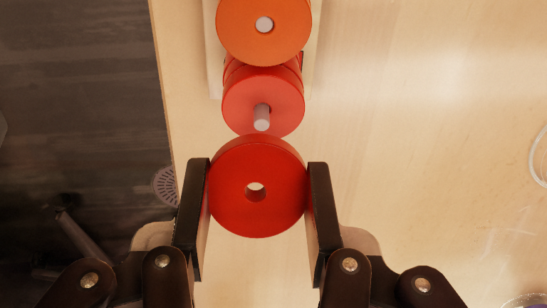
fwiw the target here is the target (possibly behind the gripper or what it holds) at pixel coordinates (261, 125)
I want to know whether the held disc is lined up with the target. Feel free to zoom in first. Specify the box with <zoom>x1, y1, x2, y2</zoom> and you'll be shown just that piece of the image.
<zoom>170, 60, 350, 240</zoom>
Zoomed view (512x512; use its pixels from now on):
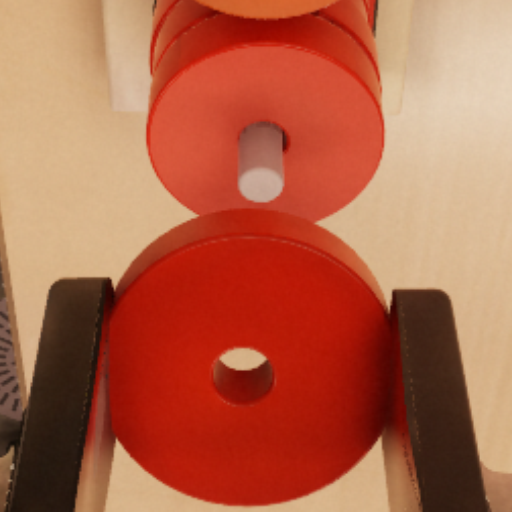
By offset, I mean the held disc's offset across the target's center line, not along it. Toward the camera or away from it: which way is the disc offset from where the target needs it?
Toward
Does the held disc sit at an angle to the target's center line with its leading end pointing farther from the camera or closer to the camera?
farther
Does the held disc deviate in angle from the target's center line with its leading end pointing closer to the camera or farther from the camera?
farther
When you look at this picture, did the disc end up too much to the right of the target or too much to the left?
left
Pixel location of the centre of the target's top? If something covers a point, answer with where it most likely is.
(260, 186)
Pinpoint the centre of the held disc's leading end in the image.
(248, 342)
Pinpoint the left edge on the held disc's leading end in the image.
(104, 344)
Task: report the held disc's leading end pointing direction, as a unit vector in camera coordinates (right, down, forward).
[-0.03, -0.35, 0.94]
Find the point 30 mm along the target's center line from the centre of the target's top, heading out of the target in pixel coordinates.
(262, 329)
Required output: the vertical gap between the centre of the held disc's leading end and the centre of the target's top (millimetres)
34.4 mm
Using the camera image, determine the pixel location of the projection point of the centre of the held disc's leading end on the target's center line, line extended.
(262, 353)
